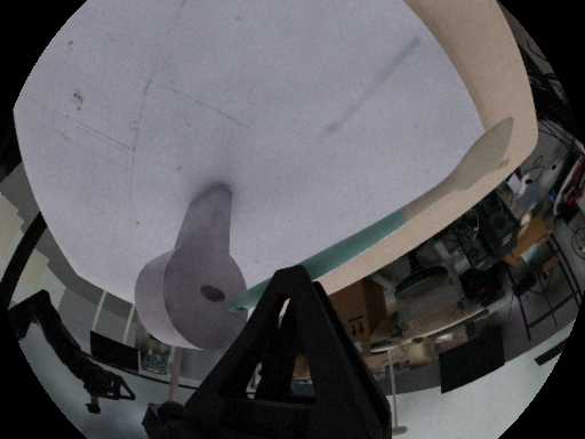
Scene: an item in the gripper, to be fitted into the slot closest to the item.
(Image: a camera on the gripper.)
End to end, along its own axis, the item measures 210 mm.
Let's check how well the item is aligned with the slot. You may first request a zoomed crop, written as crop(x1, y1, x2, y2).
crop(150, 260, 270, 380)
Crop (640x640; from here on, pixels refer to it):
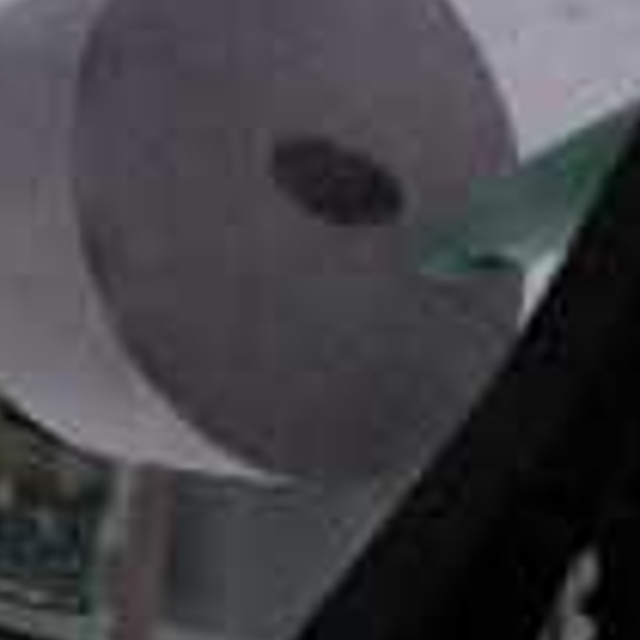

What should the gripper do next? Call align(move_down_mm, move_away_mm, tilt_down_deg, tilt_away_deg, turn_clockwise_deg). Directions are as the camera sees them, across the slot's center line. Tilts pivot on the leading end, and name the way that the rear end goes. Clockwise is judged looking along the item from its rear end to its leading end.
align(-10.3, -3.6, 13, -7, 0)
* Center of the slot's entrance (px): (339, 184)
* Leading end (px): (421, 264)
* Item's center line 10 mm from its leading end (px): (488, 235)
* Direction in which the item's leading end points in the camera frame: [-0.85, 0.50, 0.18]
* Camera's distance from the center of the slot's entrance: 13.0 cm
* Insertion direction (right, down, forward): [-0.87, 0.33, 0.36]
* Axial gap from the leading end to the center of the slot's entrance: 0.71 cm
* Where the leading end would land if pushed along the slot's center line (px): (378, 268)
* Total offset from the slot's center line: 1.09 cm
